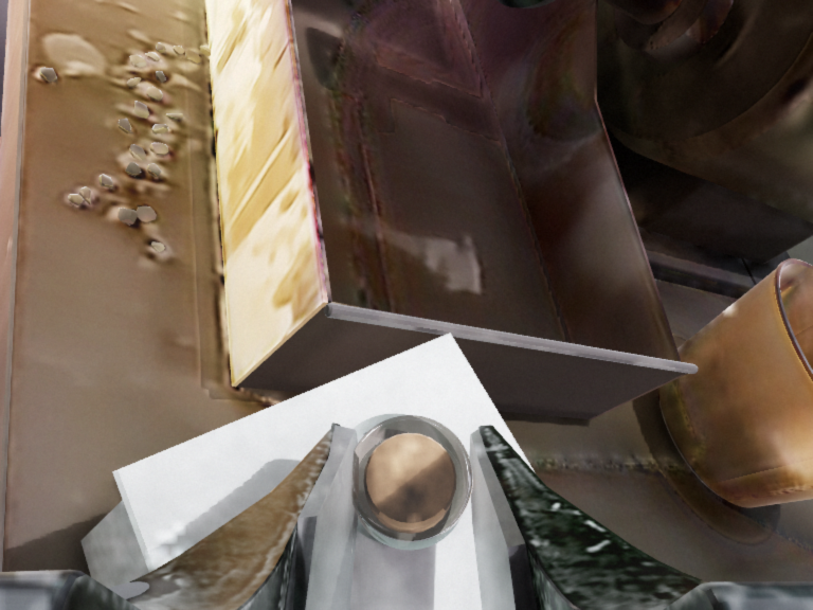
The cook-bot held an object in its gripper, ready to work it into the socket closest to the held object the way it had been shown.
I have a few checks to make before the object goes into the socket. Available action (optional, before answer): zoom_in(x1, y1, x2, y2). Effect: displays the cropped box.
zoom_in(280, 340, 550, 610)
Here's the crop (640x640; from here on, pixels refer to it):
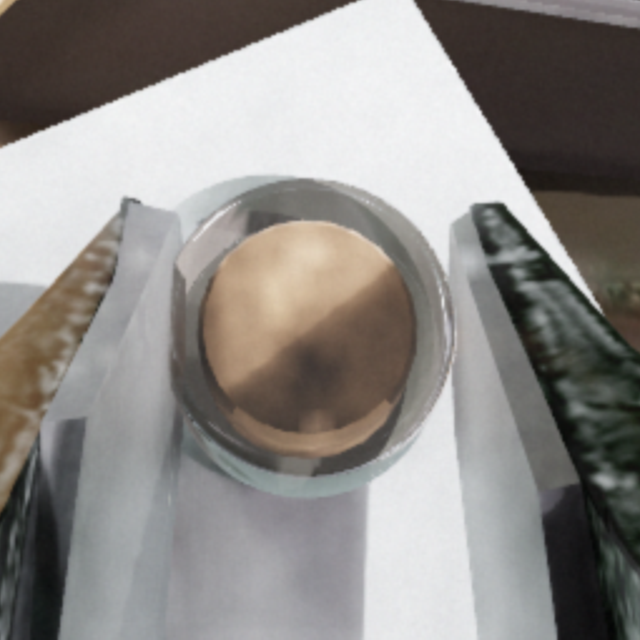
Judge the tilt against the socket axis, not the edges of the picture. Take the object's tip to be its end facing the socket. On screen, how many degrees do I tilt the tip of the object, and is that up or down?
6°, down
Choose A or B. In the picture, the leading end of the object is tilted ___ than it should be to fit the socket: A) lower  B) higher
B
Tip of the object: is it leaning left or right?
Right.
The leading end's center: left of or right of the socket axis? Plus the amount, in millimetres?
2 mm right
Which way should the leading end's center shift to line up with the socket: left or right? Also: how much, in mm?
2 mm left
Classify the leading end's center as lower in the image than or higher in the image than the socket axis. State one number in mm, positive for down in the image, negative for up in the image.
4
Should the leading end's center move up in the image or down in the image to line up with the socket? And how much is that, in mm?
4 mm up
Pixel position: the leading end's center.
(305, 356)
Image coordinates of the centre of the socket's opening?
(279, 324)
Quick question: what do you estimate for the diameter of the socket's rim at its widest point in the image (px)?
323
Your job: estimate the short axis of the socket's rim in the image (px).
305
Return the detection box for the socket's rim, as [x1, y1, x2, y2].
[119, 174, 433, 489]
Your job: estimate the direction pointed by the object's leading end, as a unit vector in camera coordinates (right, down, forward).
[-0.01, 0.41, 0.91]
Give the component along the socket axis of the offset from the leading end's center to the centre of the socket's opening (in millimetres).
4
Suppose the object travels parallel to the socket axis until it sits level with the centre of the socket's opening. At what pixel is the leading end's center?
(297, 367)
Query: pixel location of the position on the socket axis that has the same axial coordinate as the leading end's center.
(287, 312)
